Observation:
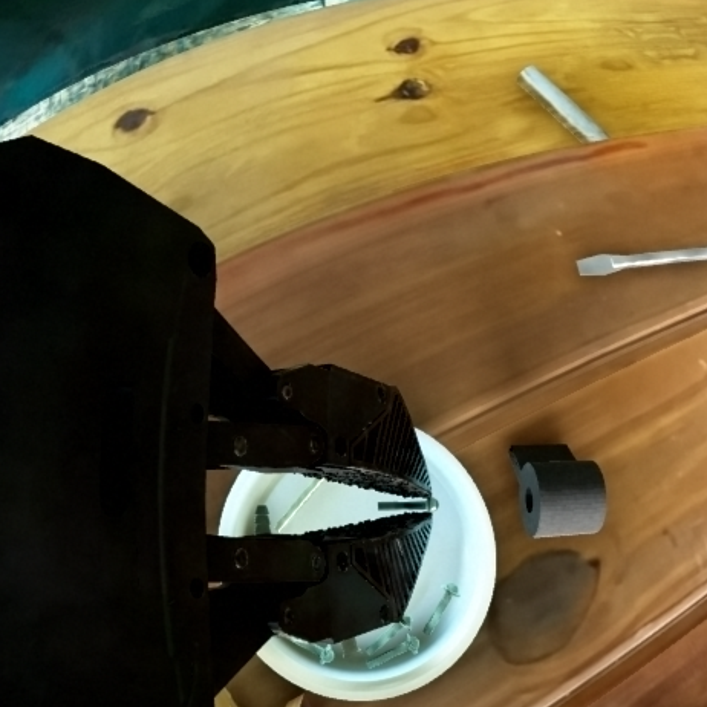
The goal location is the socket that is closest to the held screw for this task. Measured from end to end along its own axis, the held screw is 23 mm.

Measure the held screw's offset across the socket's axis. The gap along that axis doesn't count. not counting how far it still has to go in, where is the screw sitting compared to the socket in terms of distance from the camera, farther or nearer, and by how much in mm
farther, 8.5 mm
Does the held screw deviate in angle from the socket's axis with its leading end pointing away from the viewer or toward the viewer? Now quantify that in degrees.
13° toward
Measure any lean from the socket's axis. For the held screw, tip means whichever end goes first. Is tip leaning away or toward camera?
toward
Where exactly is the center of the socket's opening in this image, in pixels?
(529, 499)
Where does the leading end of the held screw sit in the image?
(439, 504)
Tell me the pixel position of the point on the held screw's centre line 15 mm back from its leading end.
(398, 505)
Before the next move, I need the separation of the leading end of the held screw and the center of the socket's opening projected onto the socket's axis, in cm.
3.17
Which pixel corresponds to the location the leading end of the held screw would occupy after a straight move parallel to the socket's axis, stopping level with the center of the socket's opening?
(522, 500)
